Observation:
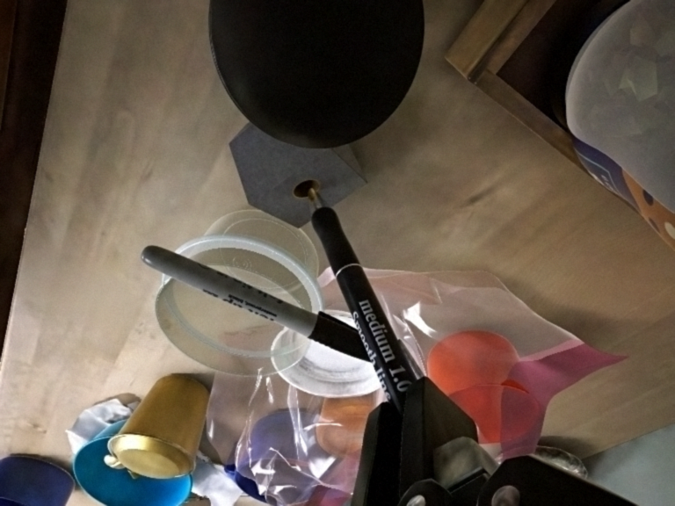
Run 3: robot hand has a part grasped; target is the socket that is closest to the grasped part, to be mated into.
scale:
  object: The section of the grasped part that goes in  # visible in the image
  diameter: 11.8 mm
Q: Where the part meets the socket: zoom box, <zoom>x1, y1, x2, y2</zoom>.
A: <zoom>260, 180, 370, 290</zoom>
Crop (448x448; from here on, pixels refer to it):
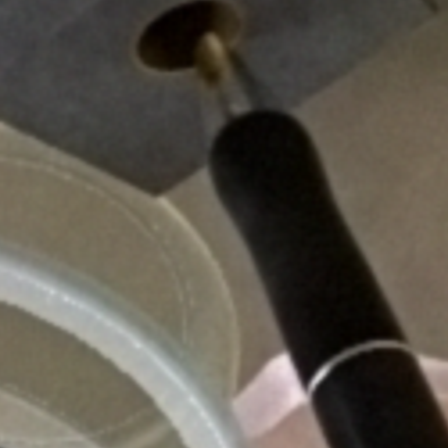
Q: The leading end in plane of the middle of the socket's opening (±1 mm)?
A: yes
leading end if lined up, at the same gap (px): (190, 39)
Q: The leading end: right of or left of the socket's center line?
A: right
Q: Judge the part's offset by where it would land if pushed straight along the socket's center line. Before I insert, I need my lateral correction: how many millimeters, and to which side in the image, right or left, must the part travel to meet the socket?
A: 2 mm, left
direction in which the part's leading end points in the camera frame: [-0.32, -0.71, 0.62]
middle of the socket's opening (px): (189, 36)
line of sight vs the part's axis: 41°
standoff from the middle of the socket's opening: 0 mm
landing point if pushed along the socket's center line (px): (206, 39)
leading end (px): (207, 41)
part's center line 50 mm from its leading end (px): (355, 364)
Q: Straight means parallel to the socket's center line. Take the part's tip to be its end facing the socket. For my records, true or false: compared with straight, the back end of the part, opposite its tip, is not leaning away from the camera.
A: True
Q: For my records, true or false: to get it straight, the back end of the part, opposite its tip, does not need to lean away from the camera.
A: False
